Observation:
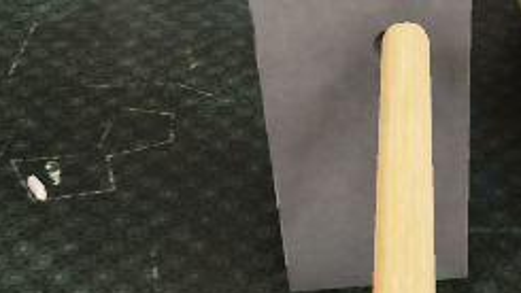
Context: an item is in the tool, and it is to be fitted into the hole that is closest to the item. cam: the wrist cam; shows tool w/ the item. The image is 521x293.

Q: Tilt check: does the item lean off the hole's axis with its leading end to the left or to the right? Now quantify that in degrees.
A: right, 6.2 degrees
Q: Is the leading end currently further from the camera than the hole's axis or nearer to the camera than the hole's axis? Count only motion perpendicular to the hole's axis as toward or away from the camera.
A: nearer
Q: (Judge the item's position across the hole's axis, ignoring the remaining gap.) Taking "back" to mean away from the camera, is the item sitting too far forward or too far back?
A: too far forward
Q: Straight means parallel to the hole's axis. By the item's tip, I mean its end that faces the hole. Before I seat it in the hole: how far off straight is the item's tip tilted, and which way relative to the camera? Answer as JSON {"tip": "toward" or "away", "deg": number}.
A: {"tip": "toward", "deg": 5.0}
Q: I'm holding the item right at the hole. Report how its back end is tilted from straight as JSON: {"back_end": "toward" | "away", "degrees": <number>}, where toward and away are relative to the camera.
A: {"back_end": "away", "degrees": 5.0}
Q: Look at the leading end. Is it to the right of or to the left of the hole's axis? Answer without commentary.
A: right
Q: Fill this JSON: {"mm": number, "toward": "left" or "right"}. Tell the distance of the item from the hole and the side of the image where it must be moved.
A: {"mm": 1.1, "toward": "left"}
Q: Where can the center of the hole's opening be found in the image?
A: [398, 50]
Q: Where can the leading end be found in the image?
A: [405, 37]
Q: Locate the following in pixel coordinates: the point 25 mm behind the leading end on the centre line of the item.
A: [404, 190]
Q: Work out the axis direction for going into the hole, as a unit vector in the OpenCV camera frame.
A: [-0.11, -0.70, 0.71]
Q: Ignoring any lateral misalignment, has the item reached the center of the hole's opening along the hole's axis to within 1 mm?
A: no
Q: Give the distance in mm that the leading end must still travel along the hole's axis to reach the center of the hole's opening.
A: 4.6 mm
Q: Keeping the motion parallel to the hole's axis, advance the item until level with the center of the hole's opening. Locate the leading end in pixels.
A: [402, 17]
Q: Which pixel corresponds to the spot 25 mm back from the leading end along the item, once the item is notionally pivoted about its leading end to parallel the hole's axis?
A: [428, 170]
